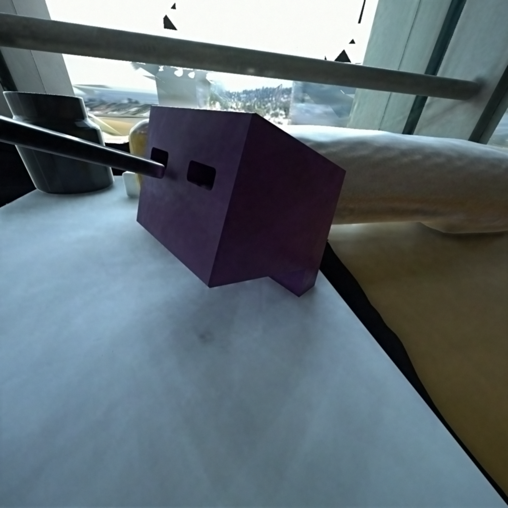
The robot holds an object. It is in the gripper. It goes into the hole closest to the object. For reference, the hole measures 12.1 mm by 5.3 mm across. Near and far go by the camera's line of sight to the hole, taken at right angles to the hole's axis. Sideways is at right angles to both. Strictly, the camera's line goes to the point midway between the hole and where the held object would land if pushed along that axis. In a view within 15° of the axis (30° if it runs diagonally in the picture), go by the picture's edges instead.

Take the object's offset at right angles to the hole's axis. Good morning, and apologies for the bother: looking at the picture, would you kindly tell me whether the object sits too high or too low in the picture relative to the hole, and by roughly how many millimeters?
Too low, by 3.2 mm

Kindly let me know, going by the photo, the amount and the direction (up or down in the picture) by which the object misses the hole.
Down, 3.2 mm

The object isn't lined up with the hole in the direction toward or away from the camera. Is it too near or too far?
Too near

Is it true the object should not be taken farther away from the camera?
No

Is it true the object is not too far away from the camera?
Yes
